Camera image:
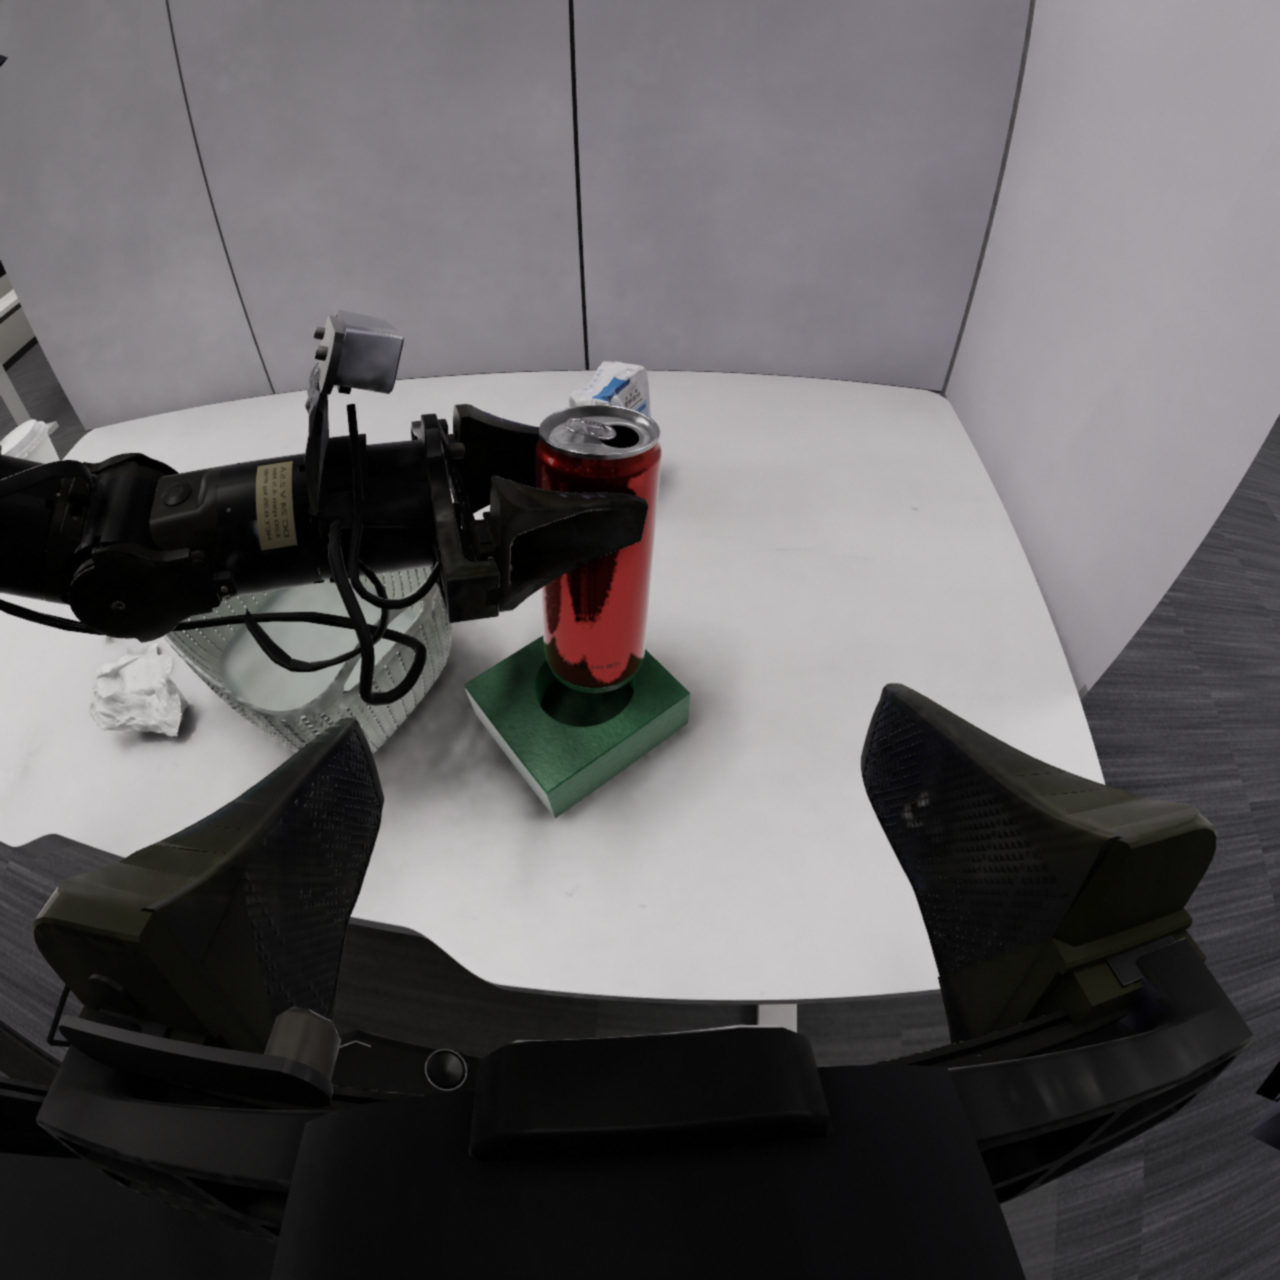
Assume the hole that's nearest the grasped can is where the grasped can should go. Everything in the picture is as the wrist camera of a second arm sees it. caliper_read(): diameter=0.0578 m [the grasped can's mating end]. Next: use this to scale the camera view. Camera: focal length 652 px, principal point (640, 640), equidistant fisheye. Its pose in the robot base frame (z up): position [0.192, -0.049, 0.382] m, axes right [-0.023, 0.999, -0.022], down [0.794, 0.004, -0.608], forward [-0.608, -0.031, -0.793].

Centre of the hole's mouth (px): (584, 682)
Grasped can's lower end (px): (594, 660)
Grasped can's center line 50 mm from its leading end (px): (595, 594)
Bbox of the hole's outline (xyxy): [534, 642, 634, 726]
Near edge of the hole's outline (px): (591, 726)
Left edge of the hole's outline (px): (534, 690)
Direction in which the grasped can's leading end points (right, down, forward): [-0.06, 0.73, 0.68]
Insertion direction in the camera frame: [0.02, 0.61, 0.79]
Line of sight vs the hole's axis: 34°
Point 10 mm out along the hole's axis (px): (583, 673)
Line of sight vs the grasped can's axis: 45°
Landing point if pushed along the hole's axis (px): (595, 666)
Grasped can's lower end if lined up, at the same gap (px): (583, 677)

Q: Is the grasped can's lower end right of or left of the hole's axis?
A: Right

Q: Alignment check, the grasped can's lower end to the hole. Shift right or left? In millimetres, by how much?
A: Left, 7.5 mm

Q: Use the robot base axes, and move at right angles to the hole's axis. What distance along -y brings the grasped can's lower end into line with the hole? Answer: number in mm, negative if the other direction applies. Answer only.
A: 5.4

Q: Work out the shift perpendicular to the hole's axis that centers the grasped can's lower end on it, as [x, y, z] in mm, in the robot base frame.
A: [11.8, -5.4, 0.0]

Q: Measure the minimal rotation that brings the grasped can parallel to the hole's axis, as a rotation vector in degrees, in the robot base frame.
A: [4, 9, 0]

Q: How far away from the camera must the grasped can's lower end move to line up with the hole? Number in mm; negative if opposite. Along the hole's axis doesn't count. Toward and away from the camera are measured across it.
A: -10.6

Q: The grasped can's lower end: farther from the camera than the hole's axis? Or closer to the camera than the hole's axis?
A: Farther

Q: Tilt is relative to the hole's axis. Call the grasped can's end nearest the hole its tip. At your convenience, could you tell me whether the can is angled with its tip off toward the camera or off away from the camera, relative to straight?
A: Toward

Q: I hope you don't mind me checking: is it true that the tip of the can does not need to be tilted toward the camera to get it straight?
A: Yes
